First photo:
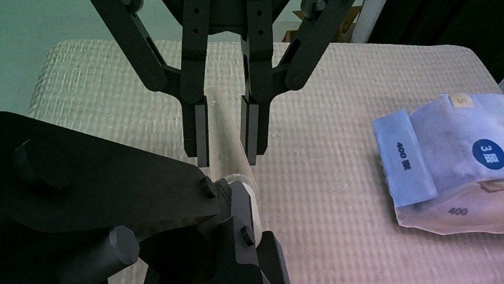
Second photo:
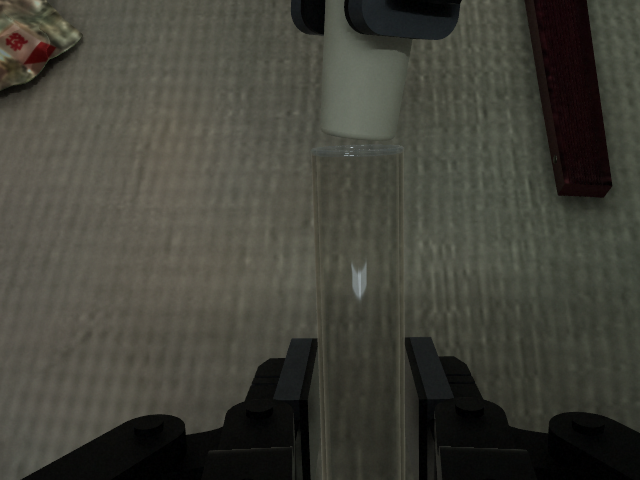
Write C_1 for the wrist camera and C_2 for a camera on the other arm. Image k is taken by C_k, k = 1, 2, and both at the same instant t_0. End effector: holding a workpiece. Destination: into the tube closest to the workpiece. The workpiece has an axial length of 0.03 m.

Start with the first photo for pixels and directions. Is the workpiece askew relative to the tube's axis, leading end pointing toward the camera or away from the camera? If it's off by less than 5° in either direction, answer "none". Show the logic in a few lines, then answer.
If it were straight, the workpiece would be seen about 29° from end-on
It's seen about 26° from end-on
Its rear end leans 29 - 26 = 3° toward the camera, so its leading end points away from the camera
=> none
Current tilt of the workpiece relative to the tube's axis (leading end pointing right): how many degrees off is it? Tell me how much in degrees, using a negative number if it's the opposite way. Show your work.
Leading end at (236, 197)
10 mm back along its center line: (236, 208)
If it were straight, that would be at (239, 209)
The difference has a component of 2.8 px left
At about 2.45 px/mm, that's 2.8 / 2.45 = 1.1 mm
Its rear end leans asin(1.1 / 10) = 6° that way, so its leading end points right
=> +6
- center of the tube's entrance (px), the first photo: (236, 195)
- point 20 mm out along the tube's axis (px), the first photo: (241, 219)
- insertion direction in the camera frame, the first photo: [-0.15, -0.34, 0.93]
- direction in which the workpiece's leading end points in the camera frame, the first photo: [-0.03, -0.30, 0.95]
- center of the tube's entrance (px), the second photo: (357, 147)
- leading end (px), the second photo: (357, 136)
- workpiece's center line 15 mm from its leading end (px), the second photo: (365, 64)
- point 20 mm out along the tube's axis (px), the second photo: (355, 52)
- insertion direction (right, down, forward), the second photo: [0.03, 0.98, 0.20]
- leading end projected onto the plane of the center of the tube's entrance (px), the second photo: (357, 147)
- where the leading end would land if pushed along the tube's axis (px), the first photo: (236, 195)
